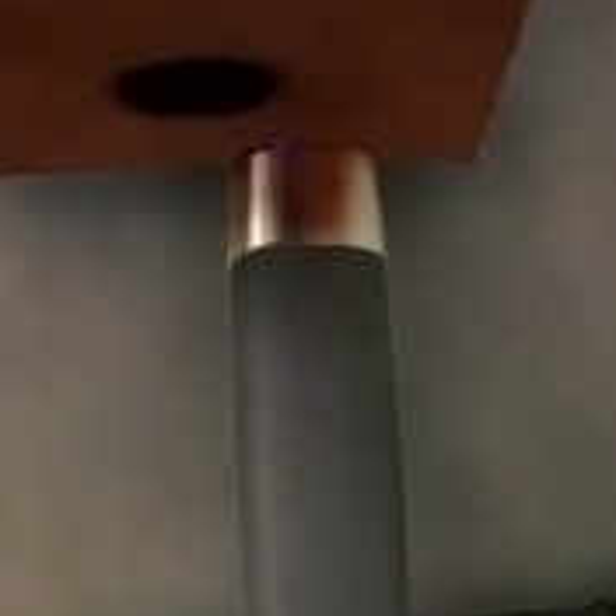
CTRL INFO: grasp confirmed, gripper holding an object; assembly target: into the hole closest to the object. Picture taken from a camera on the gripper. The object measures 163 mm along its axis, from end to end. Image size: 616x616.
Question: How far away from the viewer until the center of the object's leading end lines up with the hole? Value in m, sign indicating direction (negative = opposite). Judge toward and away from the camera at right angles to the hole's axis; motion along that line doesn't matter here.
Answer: 0.0004
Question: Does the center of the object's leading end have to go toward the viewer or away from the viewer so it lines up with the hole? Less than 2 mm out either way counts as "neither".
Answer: neither
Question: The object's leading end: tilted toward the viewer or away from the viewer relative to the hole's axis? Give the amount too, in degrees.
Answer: 8.1° away
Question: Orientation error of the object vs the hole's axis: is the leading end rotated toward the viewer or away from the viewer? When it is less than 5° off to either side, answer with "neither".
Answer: Away
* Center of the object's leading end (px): [300, 164]
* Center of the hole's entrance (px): [197, 89]
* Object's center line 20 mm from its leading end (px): [311, 340]
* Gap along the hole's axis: 0.0094 m
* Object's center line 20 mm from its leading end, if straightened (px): [311, 353]
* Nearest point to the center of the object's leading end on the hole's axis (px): [199, 170]
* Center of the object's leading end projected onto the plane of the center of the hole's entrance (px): [296, 83]
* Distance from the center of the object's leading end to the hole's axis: 0.0100 m
